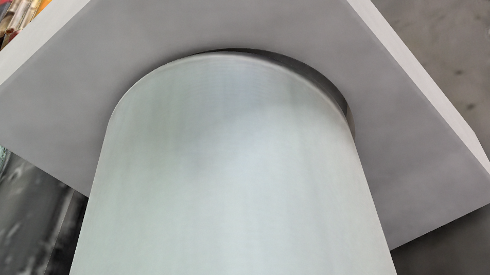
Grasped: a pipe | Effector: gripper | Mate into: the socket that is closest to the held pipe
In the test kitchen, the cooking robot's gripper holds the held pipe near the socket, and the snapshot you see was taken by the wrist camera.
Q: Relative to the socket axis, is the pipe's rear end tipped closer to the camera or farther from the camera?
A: Closer

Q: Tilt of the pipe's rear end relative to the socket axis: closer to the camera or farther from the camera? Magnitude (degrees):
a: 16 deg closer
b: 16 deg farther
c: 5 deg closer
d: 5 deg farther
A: c

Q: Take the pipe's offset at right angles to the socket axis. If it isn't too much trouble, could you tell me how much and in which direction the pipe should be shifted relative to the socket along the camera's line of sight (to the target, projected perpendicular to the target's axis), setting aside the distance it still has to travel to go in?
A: 2.5 mm away from the camera

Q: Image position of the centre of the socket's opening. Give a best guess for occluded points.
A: (236, 148)

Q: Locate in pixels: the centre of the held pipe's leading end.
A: (229, 158)

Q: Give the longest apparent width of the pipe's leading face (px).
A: 246

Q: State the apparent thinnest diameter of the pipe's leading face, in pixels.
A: 191

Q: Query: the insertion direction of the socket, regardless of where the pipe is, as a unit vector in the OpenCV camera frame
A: [-0.04, -0.68, 0.73]

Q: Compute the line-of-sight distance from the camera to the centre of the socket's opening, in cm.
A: 17.5 cm

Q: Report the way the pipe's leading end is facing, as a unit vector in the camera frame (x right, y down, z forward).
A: [-0.04, -0.61, 0.79]

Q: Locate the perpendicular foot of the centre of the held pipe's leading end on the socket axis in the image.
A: (237, 163)

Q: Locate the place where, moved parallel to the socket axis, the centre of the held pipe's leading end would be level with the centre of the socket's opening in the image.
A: (228, 142)

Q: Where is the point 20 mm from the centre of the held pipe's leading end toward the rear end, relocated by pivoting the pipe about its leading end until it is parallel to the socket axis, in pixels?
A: (230, 208)
